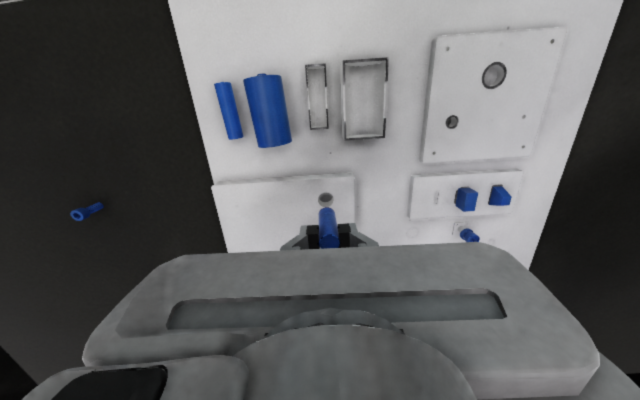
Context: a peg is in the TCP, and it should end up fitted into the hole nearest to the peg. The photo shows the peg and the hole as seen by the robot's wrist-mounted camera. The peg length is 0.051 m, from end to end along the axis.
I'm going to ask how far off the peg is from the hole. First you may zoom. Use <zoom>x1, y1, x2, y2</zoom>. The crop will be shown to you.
<zoom>270, 160, 370, 260</zoom>
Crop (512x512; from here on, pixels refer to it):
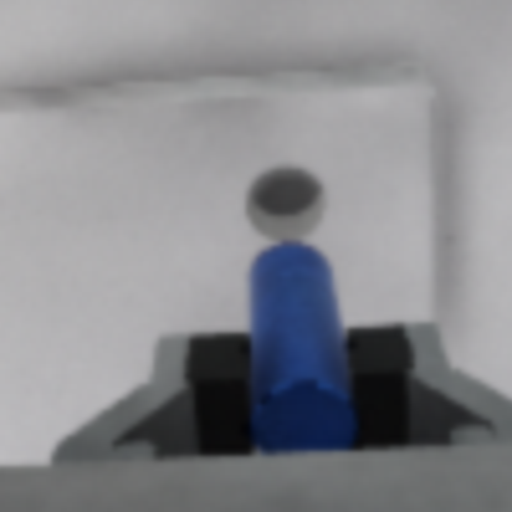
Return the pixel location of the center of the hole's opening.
(285, 204)
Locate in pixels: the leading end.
(290, 278)
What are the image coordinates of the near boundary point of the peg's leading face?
(287, 239)
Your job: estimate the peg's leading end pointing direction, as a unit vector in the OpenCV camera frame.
[-0.01, -0.37, 0.93]
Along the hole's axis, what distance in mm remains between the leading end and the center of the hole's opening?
Hard to tell at this size: roughly 9 to 35 mm. A closer look would help.
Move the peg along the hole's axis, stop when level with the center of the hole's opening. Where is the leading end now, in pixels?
(285, 213)
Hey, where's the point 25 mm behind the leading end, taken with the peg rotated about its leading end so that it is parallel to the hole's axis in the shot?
(296, 344)
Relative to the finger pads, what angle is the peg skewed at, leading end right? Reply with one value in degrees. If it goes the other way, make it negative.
-1
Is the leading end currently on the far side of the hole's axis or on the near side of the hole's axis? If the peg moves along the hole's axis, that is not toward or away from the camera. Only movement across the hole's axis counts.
Far side
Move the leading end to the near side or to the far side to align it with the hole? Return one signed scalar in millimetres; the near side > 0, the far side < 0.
2.1
